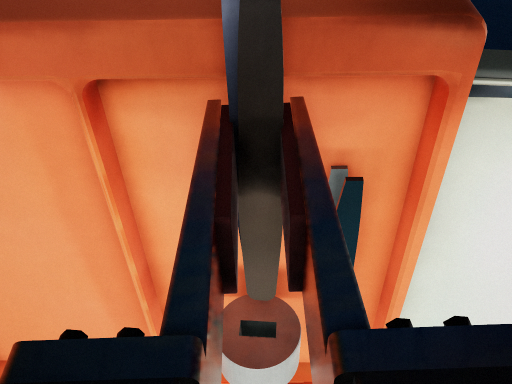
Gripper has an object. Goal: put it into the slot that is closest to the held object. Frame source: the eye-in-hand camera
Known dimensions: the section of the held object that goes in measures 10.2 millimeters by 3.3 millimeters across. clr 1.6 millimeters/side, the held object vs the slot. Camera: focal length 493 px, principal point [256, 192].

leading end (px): [261, 296]
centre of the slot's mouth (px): [257, 328]
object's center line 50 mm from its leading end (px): [258, 193]
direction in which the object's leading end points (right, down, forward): [0.03, 0.71, 0.71]
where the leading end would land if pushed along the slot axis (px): [262, 324]
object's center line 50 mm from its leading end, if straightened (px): [259, 189]

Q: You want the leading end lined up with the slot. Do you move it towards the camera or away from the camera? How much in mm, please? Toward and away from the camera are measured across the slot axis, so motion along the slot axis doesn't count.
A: towards, 1.5 mm

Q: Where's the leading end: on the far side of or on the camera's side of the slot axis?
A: far side

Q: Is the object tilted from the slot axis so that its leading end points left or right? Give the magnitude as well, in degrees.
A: 0°

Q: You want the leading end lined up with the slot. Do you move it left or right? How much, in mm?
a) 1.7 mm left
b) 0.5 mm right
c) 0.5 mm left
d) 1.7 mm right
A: a

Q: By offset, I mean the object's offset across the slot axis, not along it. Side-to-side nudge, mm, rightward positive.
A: -1.7 mm

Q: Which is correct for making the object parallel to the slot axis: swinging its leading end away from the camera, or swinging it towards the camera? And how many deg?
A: towards, 2°

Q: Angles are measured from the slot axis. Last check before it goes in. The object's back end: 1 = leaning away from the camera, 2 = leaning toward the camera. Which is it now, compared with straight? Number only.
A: 2

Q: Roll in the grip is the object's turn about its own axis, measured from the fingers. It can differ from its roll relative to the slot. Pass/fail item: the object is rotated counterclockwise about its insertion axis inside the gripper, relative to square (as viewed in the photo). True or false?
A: False

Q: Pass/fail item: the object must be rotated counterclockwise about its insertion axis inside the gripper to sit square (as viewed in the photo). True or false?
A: True
